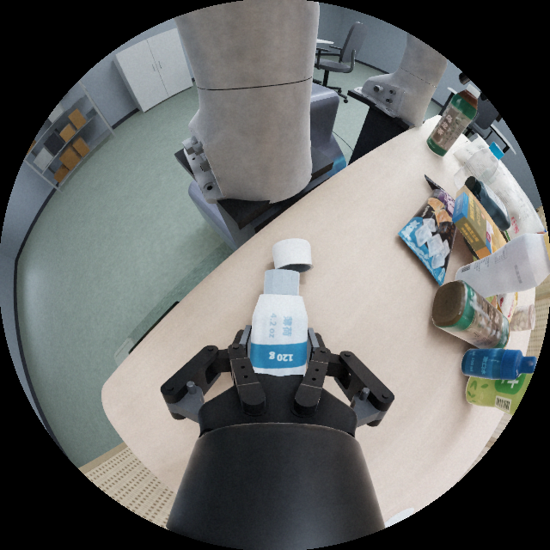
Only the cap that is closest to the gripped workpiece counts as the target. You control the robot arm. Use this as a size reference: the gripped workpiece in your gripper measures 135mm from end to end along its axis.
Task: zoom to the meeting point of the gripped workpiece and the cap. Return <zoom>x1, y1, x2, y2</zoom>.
<zoom>190, 210, 360, 380</zoom>
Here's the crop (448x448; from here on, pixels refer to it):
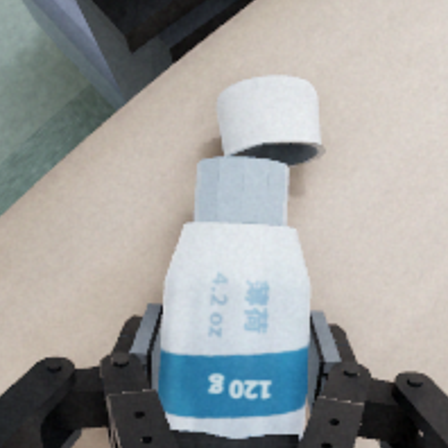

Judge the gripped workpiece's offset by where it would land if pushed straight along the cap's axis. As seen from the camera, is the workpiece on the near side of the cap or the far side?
near

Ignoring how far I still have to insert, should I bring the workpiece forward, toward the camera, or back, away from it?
I should bring it back.

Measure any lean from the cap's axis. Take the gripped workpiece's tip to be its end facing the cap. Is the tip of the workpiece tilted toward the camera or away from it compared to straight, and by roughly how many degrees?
Toward the camera, 4°

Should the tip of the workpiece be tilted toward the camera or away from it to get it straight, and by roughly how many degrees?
Away from the camera, 4°

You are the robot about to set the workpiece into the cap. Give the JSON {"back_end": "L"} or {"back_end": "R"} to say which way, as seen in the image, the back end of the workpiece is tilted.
{"back_end": "L"}

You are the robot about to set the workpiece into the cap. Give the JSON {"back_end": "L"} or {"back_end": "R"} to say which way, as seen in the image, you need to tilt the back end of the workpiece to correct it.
{"back_end": "R"}

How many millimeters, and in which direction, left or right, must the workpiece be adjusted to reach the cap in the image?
11.4 mm, right

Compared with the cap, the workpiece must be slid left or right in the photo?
Right

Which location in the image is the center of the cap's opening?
(273, 157)

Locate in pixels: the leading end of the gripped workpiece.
(243, 165)

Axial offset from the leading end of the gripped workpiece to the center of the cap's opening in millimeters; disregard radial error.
4.6 mm

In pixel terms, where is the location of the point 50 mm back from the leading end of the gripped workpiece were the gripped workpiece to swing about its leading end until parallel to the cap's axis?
(256, 307)

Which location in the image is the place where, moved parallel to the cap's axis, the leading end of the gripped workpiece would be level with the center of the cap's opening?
(241, 153)
